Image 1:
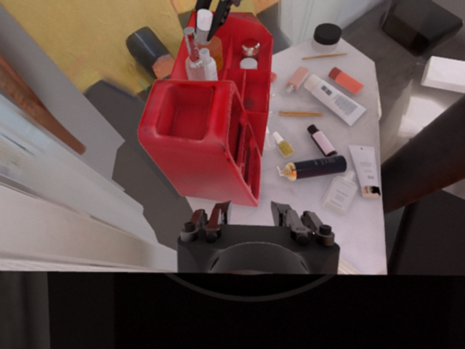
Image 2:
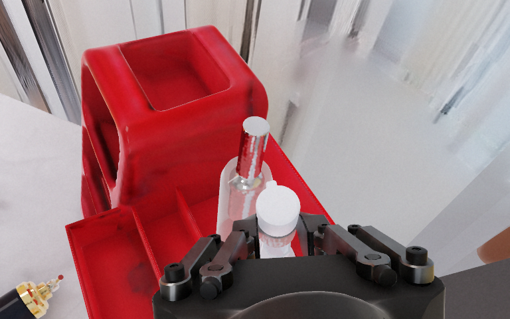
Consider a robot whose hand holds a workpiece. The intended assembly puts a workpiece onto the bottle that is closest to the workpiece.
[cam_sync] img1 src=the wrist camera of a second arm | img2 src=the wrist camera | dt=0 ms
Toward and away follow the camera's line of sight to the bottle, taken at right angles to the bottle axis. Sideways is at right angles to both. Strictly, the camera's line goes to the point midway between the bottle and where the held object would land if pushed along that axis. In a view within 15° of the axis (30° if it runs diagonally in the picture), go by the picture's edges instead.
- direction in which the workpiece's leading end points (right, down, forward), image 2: [0.03, 0.46, 0.89]

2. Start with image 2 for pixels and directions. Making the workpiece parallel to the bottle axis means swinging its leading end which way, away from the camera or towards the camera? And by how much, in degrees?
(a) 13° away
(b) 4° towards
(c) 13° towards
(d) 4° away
c

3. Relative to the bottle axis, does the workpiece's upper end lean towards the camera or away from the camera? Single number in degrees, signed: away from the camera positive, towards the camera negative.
-13
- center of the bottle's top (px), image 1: [203, 51]

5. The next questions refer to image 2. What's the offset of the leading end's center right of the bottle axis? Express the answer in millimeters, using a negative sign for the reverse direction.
-4

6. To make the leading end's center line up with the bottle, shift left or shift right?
right
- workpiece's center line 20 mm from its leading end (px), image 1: [204, 29]
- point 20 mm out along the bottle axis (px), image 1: [201, 40]

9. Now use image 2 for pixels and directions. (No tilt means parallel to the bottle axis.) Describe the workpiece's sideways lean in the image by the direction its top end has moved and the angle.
Left, 4°

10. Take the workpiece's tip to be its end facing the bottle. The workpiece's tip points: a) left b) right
b
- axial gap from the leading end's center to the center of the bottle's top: 21 mm
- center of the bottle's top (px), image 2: [277, 244]
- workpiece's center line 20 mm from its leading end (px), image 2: [277, 219]
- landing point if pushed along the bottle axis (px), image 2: [271, 243]
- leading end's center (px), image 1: [203, 41]
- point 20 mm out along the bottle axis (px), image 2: [282, 231]
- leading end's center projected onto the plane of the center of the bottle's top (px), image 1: [205, 52]
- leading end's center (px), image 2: [276, 228]

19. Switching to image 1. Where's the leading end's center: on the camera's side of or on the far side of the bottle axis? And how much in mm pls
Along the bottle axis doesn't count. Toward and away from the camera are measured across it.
3 mm to the camera's side

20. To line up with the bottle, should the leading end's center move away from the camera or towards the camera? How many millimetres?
3 mm away
